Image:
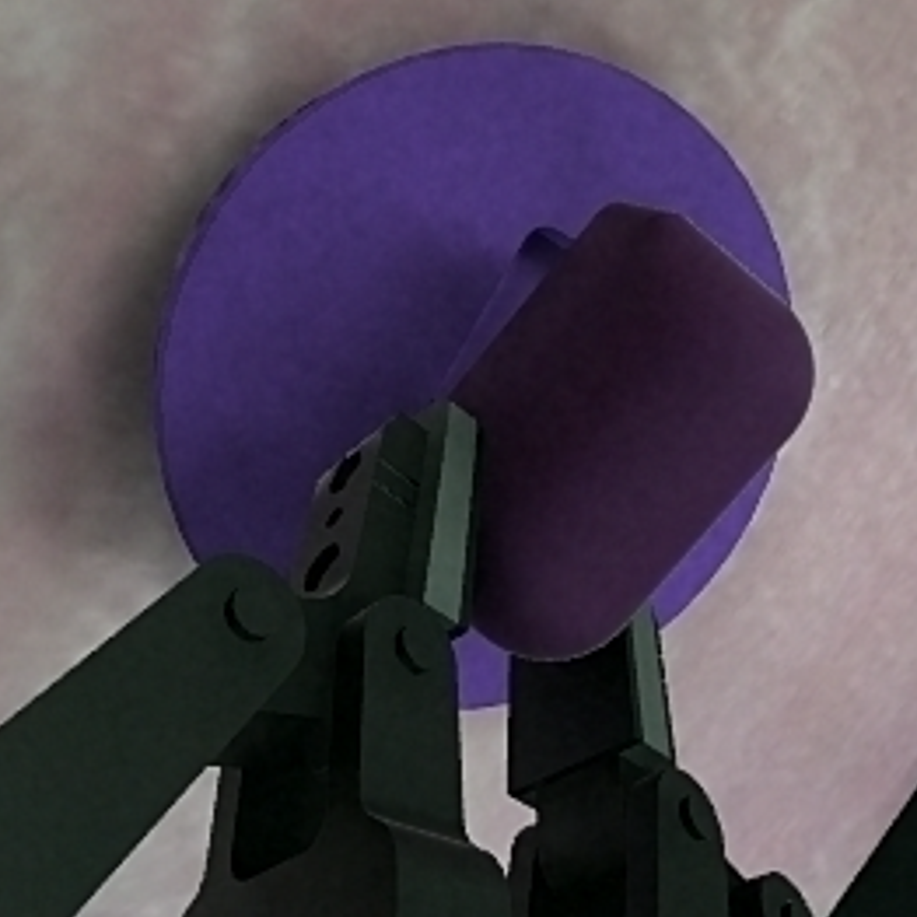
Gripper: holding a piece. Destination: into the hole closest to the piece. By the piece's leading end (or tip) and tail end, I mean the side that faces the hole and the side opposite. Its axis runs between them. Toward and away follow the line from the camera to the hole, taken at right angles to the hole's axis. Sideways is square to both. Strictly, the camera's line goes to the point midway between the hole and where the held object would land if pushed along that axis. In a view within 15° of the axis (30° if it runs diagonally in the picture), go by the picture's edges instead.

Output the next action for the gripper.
Swing the piece's tail end 5° up in the image, pivoting on its leading end. Roll it 8° counterclockwise, as seen from its tail end. Shift the piece 3.7 mm down in the image and 7.2 mm away from the camera. Then slide it straight in.

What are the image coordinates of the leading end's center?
(544, 399)

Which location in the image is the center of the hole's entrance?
(510, 404)

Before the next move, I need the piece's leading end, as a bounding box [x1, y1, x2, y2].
[355, 187, 726, 590]

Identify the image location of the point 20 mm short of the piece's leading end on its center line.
(594, 441)

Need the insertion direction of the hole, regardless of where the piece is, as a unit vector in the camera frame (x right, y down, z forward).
[-0.30, -0.23, 0.93]

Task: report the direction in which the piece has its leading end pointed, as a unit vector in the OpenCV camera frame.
[-0.25, -0.30, 0.92]

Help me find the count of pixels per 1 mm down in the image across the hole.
5.2

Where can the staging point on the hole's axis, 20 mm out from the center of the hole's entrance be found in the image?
(553, 430)

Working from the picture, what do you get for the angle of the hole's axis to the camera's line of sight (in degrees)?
26

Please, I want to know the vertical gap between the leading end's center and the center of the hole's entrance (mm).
25.3

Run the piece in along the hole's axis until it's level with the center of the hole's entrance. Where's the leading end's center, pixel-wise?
(489, 370)
